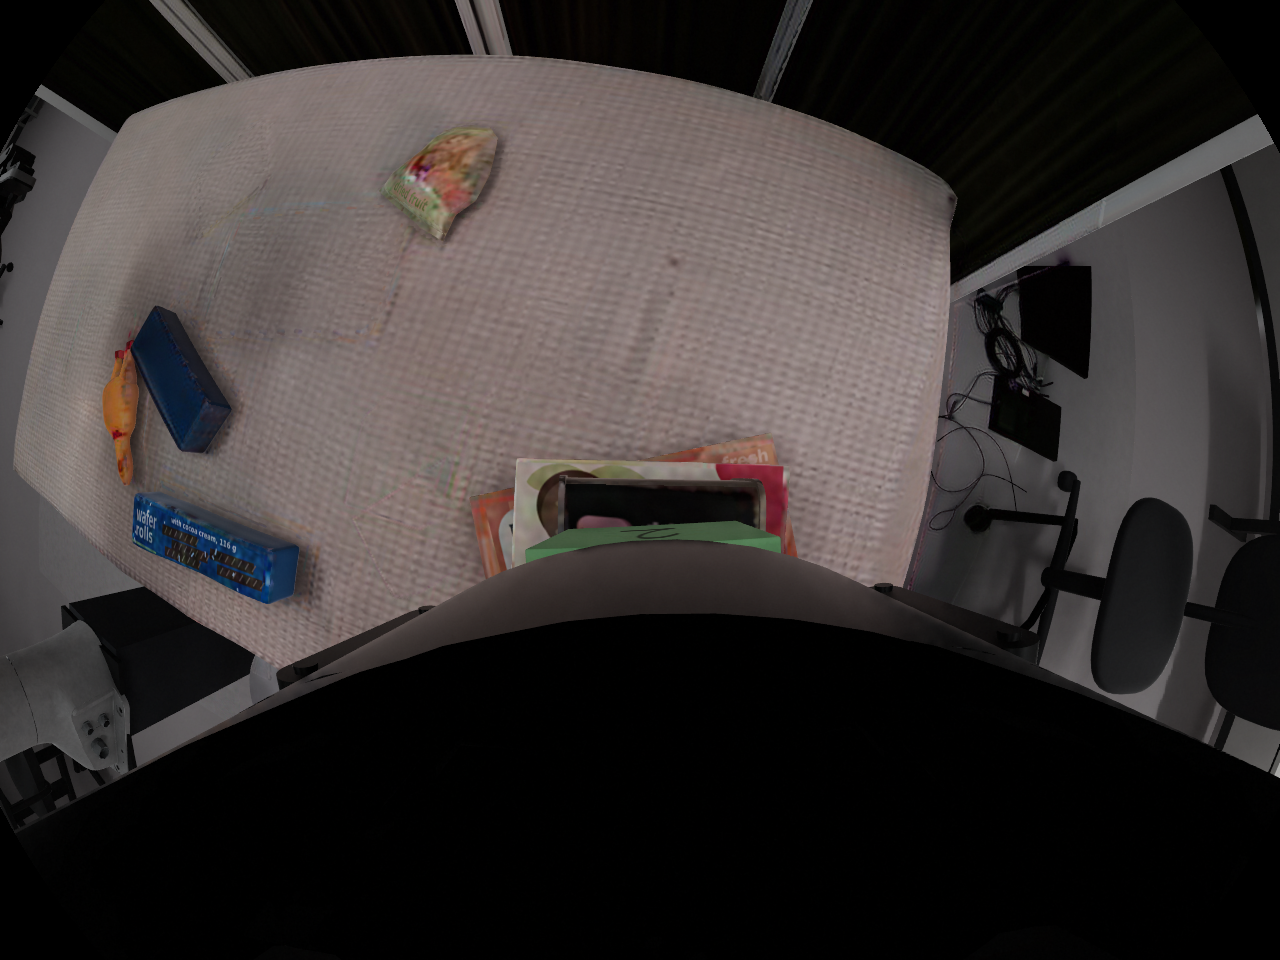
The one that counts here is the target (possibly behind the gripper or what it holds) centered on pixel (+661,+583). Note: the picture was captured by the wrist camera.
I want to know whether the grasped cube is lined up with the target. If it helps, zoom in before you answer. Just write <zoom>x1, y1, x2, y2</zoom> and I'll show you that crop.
<zoom>440, 350, 860, 770</zoom>
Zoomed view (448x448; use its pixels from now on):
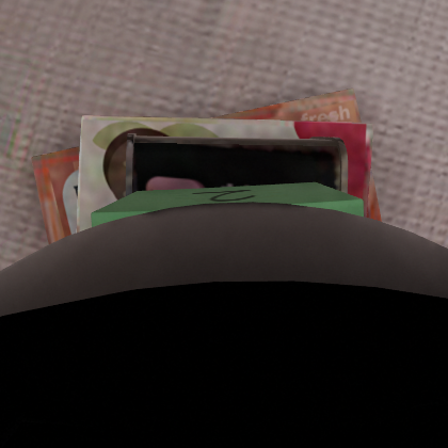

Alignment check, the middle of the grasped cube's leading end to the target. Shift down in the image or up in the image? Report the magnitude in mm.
9 mm up

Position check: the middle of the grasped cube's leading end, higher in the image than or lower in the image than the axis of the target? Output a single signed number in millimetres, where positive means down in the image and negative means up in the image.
+9

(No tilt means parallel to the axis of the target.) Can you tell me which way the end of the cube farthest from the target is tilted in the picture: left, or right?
Left

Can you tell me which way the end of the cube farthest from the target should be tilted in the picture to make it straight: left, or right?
Right

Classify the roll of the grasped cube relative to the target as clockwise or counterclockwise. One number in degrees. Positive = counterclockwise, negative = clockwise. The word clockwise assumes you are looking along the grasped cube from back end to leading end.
+4

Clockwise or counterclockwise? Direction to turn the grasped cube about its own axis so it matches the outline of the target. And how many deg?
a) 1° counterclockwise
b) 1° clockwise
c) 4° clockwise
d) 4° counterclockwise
c
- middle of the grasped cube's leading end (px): (230, 276)
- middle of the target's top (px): (236, 249)
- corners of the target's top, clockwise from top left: (124, 149), (348, 152), (339, 336), (125, 338)
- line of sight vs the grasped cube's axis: 14°
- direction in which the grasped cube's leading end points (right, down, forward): [0.02, 0.02, 1.00]
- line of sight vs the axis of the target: 13°

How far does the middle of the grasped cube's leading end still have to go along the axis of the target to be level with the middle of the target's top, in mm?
Can't tell exactly when looking along the axis: roughly 0 to 16 mm. A look from the side would settle it.
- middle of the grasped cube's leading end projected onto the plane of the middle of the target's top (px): (229, 270)
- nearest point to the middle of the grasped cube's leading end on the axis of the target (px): (237, 253)
